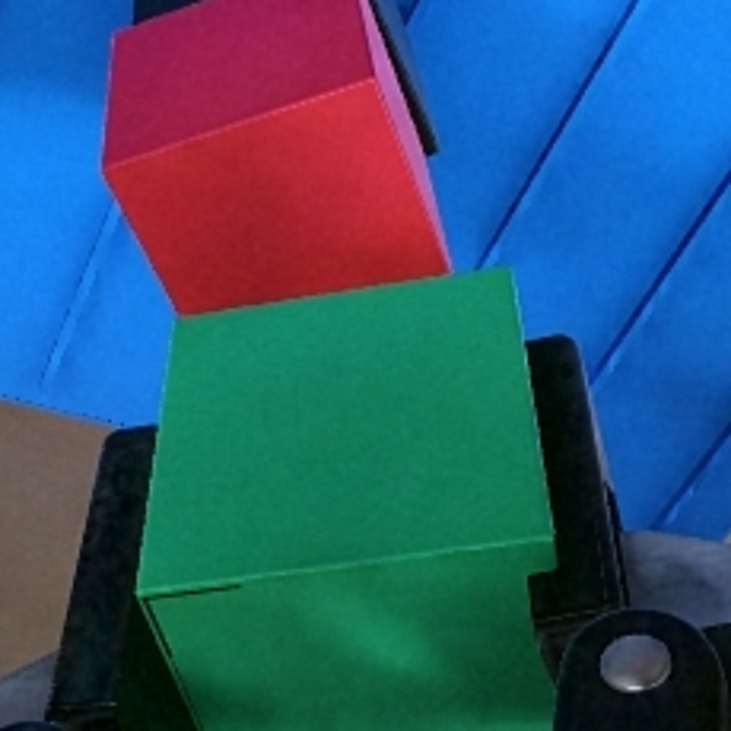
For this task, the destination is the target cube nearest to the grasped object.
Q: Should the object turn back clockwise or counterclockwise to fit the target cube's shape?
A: counterclockwise

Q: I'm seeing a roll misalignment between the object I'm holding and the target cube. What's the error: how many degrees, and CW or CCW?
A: 7° CW

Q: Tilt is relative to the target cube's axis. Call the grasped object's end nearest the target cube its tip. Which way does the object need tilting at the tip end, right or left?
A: Left

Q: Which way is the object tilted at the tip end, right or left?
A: Right

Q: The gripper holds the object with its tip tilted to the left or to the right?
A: The tip is tilted to the right.

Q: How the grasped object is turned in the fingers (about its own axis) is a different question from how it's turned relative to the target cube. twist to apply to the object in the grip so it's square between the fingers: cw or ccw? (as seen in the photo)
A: ccw

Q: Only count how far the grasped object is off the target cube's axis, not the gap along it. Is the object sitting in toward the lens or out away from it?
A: out

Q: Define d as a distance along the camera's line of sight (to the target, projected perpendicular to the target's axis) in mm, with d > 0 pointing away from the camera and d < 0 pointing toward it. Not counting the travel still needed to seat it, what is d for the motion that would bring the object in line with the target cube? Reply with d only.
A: -2.5

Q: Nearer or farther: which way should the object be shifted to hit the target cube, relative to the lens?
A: Nearer

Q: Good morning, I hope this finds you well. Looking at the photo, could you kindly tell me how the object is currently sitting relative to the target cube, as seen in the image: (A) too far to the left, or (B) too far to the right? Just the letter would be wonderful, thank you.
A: B
